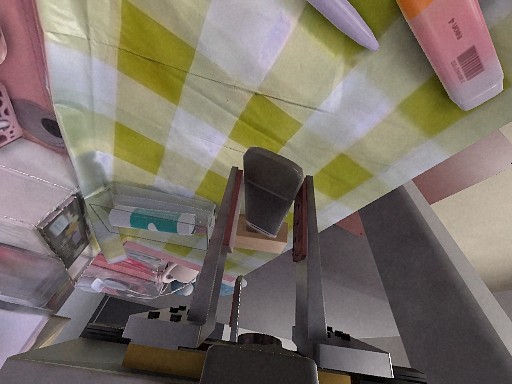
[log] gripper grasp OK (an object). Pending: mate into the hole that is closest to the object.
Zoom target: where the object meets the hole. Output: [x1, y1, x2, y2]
[230, 140, 330, 240]
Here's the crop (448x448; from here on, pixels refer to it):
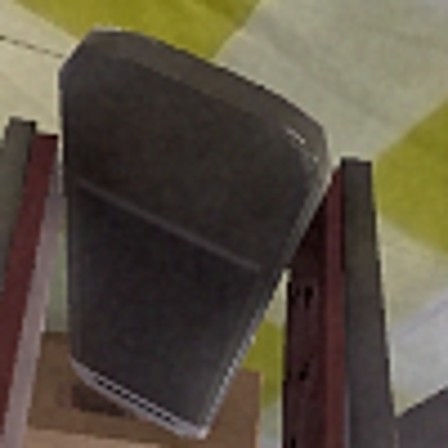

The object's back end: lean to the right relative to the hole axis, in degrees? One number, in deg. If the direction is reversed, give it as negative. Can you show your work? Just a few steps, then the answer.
Leading end at (138, 402)
50 mm back along its center line: (154, 317)
If it were straight, that would be at (152, 310)
The difference has a component of 3.1 px to the right
At about 5.72 px/mm, that's 3.1 / 5.72 = 0.5 mm
Its back end leans asin(0.5 / 50) = 1° that way, so its leading end points to the left
Final answer: +1

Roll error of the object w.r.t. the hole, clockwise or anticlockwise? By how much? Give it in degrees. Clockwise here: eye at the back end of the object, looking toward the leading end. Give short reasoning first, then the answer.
Across its leading end, its midline runs from (89, 375) to (188, 429)
Matched to the hole, that would run from (82, 394) to (194, 410)
So it's rolled about 21° clockwise
Final answer: 21° clockwise

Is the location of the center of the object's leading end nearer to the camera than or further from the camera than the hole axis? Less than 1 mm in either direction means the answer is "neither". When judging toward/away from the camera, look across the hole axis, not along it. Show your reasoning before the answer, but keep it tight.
Leading end at (138, 402), hole at (138, 404)
Gap along the axis ≈ 16.9 mm
Pushed straight in, it lands at (134, 424)
Its miss has a component of 19.9 px nearer to the camera
Scale that way ≈ 3.95 px/mm
Offset = 19.9 / 3.95 = 5.0 mm
Final answer: nearer
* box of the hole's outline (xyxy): [67, 381, 208, 428]
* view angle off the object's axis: 17°
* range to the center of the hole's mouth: 21.2 cm
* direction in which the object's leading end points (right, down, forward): [-0.03, 0.47, 0.88]
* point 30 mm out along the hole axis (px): (145, 360)
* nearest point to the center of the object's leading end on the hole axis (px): (142, 381)
